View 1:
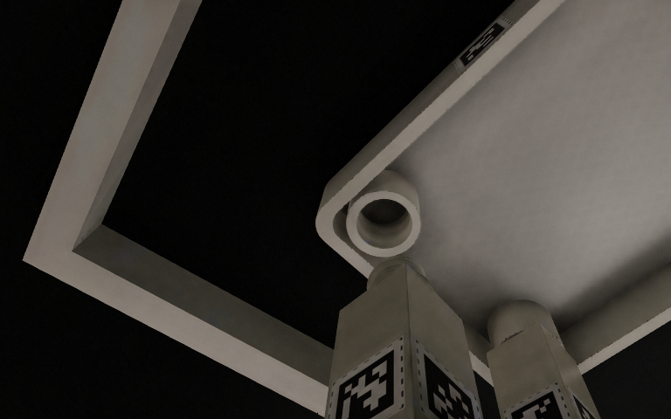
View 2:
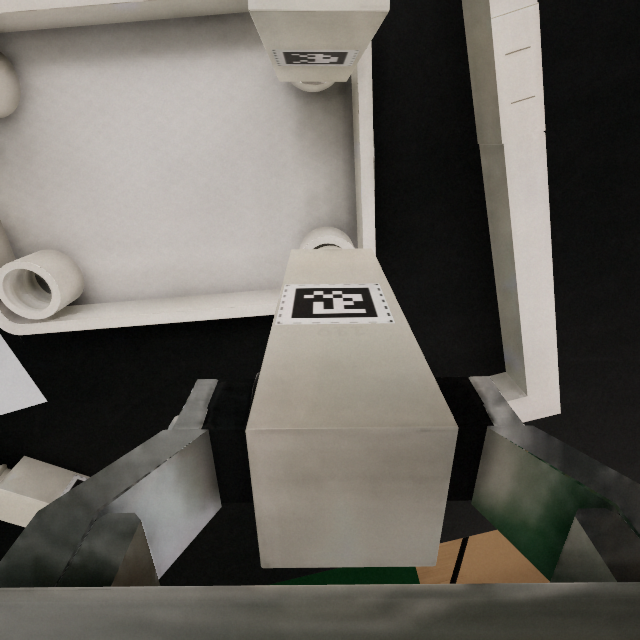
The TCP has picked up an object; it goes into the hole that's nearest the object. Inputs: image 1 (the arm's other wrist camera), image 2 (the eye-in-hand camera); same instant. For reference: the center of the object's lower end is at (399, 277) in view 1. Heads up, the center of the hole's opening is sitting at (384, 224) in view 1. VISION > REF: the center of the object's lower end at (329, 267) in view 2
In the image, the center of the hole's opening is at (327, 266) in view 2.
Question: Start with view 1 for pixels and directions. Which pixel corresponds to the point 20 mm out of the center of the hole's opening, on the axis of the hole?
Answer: (383, 246)

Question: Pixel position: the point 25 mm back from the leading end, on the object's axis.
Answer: (400, 314)

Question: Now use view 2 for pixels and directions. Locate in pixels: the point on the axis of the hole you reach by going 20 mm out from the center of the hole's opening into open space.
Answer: (329, 277)

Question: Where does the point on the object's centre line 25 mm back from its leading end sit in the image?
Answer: (331, 286)

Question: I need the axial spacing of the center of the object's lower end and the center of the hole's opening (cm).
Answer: 3.3

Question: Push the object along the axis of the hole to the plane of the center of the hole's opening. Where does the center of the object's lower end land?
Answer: (326, 249)

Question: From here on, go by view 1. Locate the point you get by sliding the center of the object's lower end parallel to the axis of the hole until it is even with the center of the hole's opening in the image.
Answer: (398, 237)

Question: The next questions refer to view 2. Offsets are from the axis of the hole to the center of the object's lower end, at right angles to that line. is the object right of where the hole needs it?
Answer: no

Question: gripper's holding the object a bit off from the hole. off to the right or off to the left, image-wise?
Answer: to the left

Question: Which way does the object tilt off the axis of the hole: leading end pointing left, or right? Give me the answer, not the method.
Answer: right

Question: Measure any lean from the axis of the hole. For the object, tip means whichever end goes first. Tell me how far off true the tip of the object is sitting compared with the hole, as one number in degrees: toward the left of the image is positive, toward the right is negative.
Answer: -2°

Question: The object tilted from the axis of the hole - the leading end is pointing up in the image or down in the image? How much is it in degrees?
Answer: 1° up

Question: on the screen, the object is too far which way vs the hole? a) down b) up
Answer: b

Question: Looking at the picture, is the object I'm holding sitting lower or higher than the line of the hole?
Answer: higher
